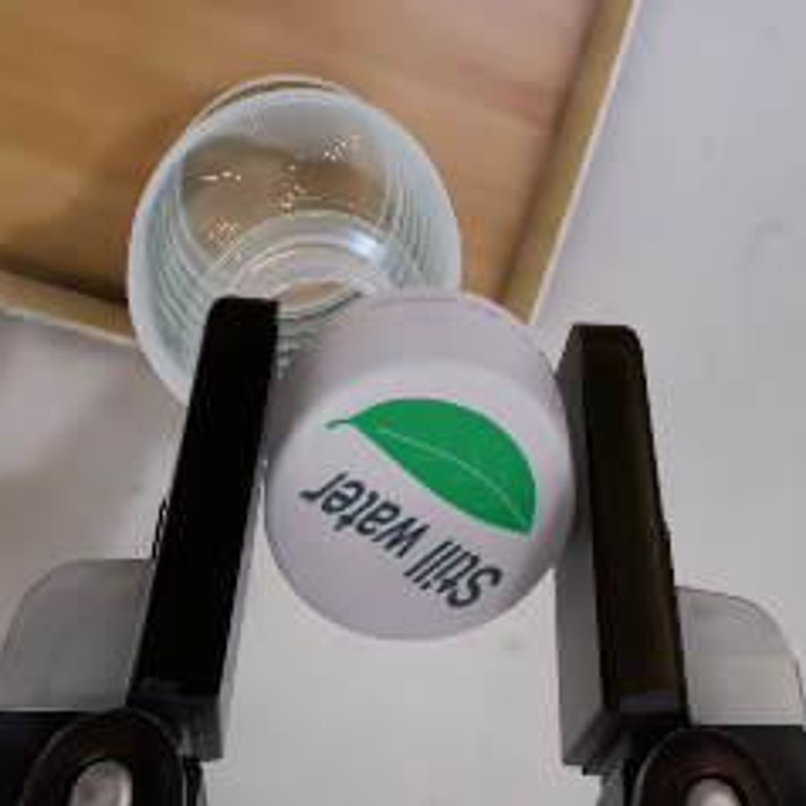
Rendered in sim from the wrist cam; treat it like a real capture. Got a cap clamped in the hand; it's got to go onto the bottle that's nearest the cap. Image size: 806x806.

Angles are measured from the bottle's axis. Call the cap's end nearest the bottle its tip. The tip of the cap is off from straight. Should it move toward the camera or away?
away
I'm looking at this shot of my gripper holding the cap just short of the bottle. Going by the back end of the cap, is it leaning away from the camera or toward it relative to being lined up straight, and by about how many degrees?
Away from the camera, 11°
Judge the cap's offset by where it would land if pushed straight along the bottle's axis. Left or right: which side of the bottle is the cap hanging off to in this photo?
right
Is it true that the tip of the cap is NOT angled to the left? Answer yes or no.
yes
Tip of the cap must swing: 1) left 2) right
1
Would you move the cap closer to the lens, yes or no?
Yes
